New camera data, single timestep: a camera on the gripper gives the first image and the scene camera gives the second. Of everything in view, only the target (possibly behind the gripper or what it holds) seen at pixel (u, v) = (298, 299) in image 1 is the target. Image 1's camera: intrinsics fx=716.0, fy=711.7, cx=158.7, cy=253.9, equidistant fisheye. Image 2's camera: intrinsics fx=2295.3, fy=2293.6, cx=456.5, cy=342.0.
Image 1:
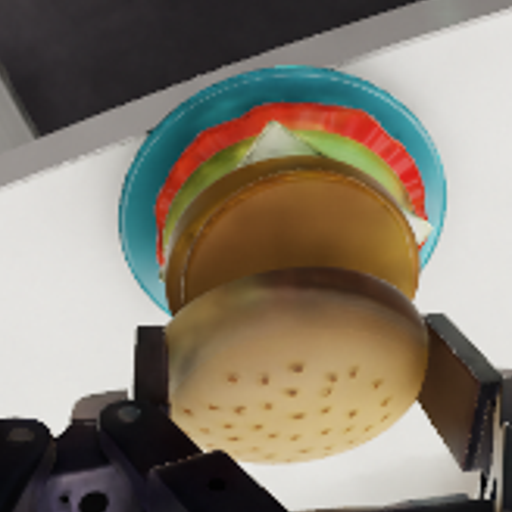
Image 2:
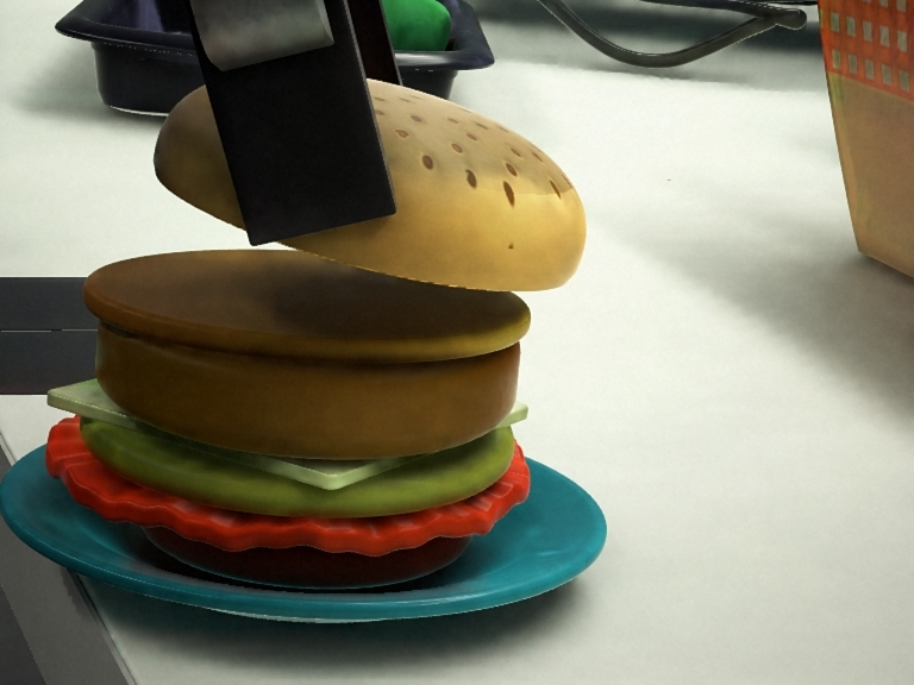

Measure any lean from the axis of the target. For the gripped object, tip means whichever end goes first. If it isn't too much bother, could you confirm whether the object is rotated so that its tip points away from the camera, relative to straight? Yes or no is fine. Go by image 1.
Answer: No

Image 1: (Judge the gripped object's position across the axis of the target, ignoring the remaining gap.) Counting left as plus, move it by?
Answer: -5.3 mm

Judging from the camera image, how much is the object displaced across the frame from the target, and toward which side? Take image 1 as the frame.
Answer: 5.3 mm toward the left

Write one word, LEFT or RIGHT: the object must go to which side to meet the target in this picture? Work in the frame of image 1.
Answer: RIGHT

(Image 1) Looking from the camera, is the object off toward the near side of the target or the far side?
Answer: Far side

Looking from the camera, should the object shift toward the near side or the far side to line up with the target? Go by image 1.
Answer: Near side

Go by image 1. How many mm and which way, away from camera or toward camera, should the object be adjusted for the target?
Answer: 7.0 mm toward the camera.

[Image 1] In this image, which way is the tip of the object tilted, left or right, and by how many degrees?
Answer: Right, 2 degrees
